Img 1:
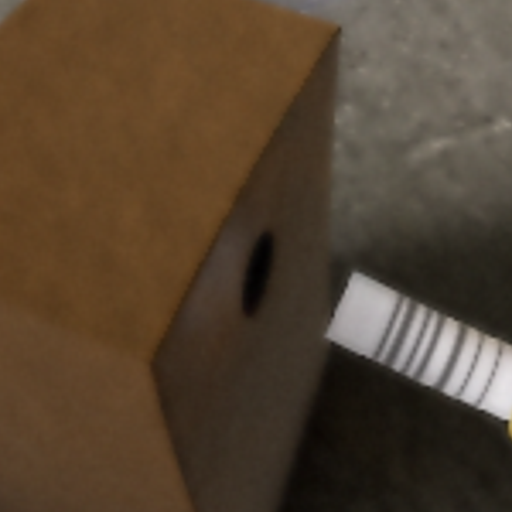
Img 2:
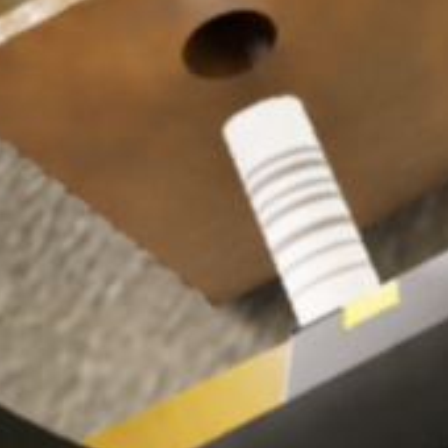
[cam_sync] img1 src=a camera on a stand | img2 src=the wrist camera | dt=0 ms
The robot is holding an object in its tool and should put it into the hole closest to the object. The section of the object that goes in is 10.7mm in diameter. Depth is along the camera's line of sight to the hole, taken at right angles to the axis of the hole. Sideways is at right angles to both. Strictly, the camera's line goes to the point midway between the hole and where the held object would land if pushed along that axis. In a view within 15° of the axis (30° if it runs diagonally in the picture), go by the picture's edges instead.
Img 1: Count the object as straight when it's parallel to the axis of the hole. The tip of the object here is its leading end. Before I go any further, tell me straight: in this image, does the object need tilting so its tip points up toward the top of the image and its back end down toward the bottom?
No
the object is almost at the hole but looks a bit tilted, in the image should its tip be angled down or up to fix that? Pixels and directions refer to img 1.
its tip should be angled down.
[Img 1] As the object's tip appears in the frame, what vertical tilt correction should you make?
Tip tilted down
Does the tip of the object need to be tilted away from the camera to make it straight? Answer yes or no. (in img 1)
yes
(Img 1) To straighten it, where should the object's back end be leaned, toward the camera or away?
It should be leaned toward the camera.
